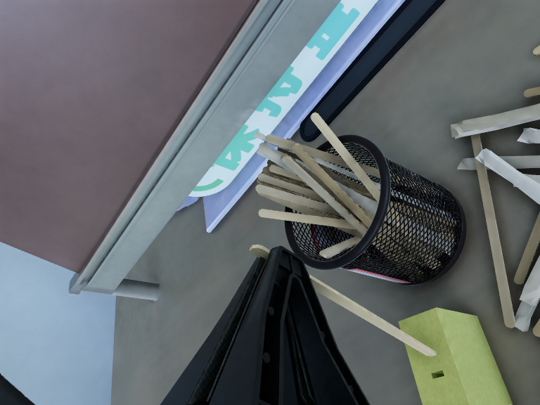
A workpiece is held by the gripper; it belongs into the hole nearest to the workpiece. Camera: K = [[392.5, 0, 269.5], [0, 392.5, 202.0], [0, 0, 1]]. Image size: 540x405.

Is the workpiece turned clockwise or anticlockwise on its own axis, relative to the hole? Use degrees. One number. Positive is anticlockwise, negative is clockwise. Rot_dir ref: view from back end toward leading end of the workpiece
-6

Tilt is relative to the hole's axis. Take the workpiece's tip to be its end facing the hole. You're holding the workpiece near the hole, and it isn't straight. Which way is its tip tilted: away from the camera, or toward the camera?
away

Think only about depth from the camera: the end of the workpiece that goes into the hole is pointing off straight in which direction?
Away from the camera

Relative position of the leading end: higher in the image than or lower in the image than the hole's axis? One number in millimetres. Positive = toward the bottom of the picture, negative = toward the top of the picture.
-10.1

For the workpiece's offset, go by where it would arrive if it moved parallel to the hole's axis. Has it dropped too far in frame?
No

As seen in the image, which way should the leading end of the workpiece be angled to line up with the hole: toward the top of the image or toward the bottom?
top
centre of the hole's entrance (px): x=437, y=374
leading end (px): x=433, y=354
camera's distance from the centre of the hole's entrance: 25.5 cm
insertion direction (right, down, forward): [0.78, 0.26, 0.56]
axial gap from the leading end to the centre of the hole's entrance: 5.2 mm
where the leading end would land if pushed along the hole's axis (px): x=438, y=355
